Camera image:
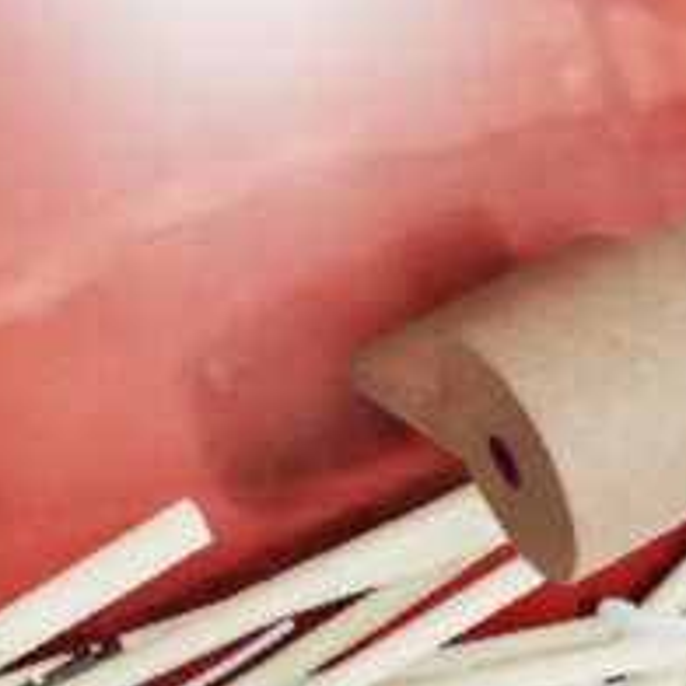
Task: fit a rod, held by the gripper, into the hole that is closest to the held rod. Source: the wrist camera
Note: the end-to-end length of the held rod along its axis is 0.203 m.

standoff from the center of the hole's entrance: 35.1 mm
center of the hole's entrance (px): [504, 462]

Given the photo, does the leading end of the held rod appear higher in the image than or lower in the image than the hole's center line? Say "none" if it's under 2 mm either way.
higher
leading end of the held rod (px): [198, 519]
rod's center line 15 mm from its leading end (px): [80, 591]

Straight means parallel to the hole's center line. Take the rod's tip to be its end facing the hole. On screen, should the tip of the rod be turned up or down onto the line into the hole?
down

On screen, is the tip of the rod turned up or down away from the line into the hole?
up

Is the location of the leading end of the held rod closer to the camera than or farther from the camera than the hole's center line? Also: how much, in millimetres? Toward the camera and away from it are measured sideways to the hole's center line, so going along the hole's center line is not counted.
closer, 3.9 mm

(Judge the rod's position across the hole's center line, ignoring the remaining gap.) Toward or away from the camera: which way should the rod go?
Away from the camera
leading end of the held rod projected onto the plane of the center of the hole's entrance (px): [472, 376]
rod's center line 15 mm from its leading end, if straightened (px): [76, 583]
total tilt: 7°
